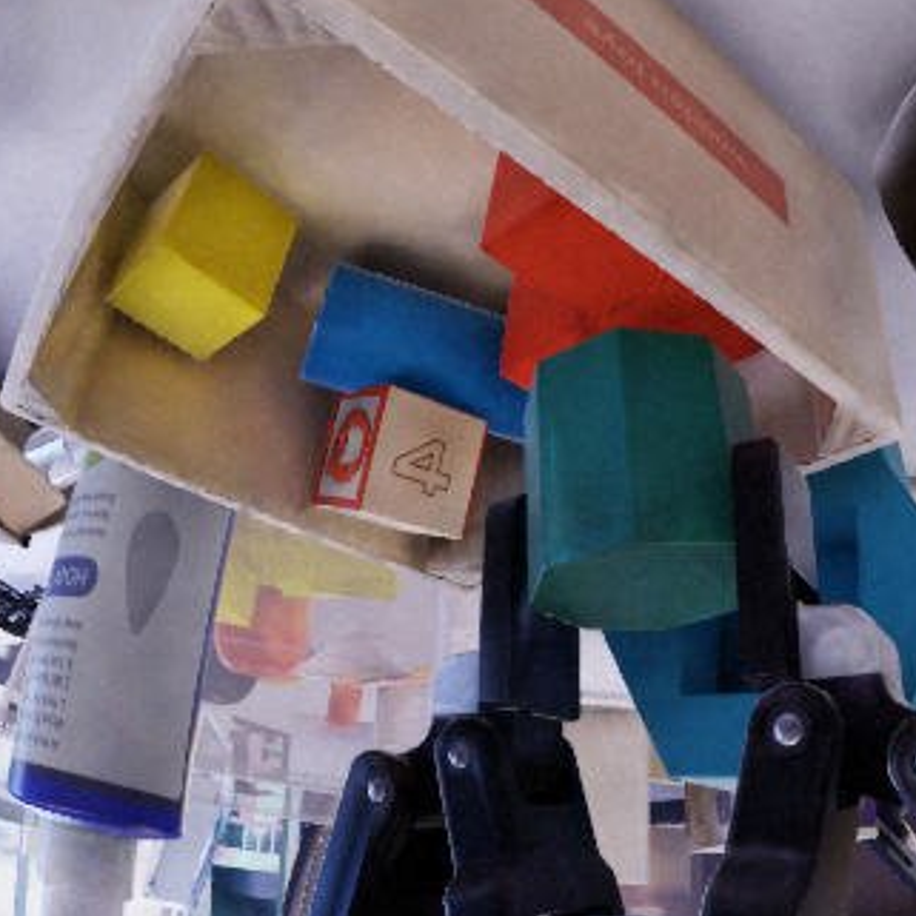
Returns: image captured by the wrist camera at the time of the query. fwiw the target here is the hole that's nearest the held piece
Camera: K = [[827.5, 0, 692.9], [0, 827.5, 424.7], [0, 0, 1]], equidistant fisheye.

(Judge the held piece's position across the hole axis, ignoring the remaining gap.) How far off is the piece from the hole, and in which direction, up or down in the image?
3 mm up

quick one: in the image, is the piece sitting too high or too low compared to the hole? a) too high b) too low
a

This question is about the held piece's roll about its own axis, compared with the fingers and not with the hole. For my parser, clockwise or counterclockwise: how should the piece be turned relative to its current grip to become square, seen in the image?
clockwise

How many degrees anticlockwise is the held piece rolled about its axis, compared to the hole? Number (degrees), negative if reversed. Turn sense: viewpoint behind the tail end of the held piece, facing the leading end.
10

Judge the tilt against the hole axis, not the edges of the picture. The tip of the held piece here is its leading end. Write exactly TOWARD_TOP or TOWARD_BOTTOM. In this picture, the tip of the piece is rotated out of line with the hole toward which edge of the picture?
TOWARD_TOP

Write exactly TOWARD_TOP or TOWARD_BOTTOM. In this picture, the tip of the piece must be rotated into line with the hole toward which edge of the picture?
TOWARD_BOTTOM
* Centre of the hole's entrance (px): [769, 601]
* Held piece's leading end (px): [693, 524]
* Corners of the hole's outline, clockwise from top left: [688, 527], [856, 504], [861, 685], [680, 696]
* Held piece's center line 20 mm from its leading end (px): [641, 486]
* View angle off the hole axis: 26°
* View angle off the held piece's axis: 34°
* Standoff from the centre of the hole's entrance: 43 mm
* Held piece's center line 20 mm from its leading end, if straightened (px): [646, 482]
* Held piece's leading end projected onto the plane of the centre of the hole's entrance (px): [768, 590]
